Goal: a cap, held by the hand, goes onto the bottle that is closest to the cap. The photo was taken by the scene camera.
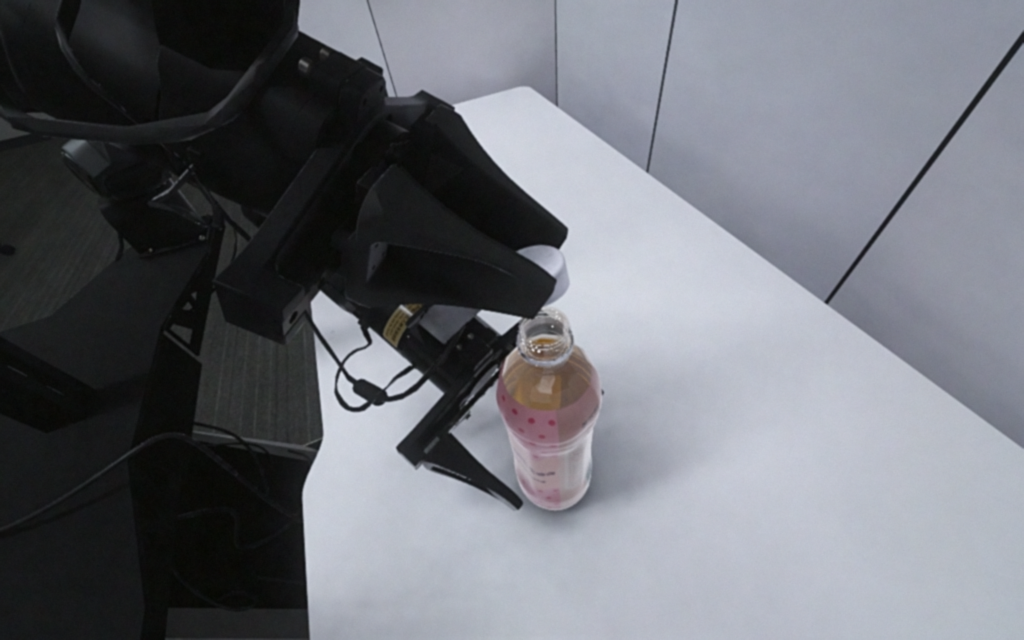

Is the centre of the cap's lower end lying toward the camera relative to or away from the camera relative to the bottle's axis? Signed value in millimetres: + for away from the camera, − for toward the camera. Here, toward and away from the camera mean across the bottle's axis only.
+1.8

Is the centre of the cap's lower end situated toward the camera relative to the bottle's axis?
no

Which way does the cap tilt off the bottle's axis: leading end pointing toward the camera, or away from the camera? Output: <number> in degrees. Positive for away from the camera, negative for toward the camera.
-7

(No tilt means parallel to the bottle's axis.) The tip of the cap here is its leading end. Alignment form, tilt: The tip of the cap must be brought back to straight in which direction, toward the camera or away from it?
The tip must be brought back 7° away from the camera.
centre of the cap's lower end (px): (536,286)
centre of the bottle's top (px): (544,324)
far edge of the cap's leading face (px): (536,267)
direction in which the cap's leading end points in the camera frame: [0.27, 0.71, 0.65]
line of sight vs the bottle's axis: 39°

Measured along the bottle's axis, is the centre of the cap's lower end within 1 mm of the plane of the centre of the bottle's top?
no
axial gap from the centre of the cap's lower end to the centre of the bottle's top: 25.2 mm
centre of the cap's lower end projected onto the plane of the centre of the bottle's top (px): (539,322)
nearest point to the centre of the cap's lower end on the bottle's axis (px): (542,289)
